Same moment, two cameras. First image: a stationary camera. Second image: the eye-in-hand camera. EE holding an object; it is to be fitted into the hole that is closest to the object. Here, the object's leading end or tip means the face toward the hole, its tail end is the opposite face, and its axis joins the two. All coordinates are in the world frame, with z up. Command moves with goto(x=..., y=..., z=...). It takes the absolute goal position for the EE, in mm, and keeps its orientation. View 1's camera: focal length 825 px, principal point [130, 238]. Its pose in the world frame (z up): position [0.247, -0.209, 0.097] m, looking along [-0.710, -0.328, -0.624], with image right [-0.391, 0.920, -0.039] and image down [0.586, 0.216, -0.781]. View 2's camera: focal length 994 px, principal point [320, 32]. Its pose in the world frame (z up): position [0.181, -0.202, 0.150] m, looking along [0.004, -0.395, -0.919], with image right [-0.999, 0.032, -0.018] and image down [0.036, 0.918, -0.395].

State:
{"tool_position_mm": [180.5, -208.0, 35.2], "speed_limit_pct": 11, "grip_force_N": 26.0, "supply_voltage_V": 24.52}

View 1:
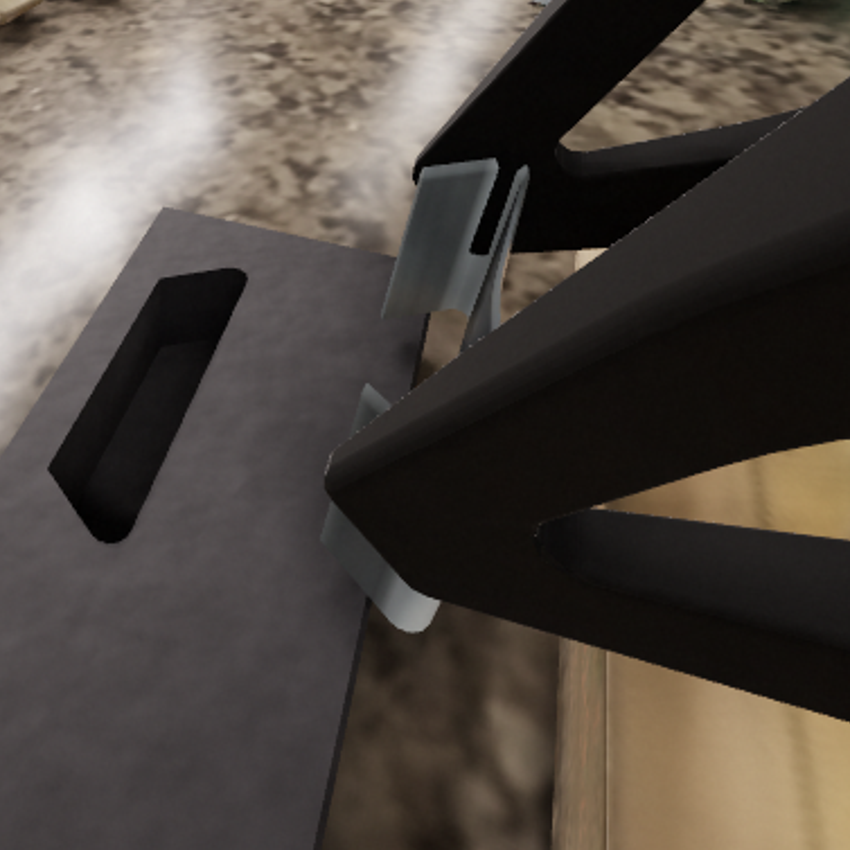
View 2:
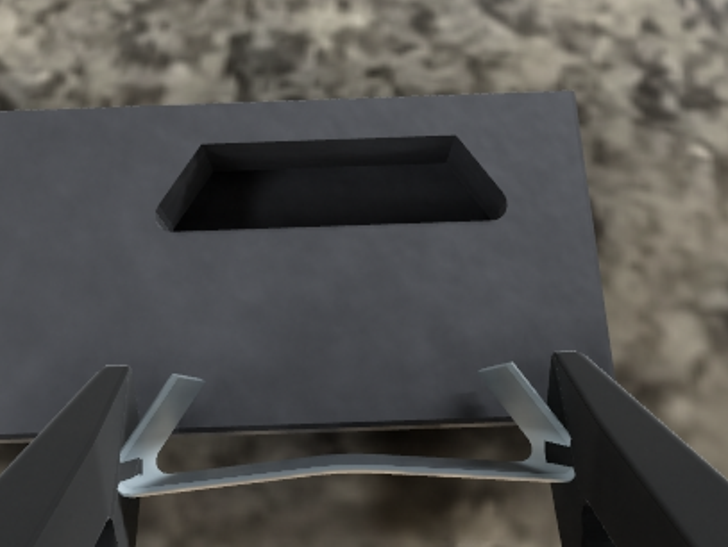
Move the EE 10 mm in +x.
goto(x=190.5, y=-208.0, z=35.2)

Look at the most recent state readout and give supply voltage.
24.52 V

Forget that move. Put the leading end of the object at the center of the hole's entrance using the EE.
goto(x=181.0, y=-238.6, z=32.5)
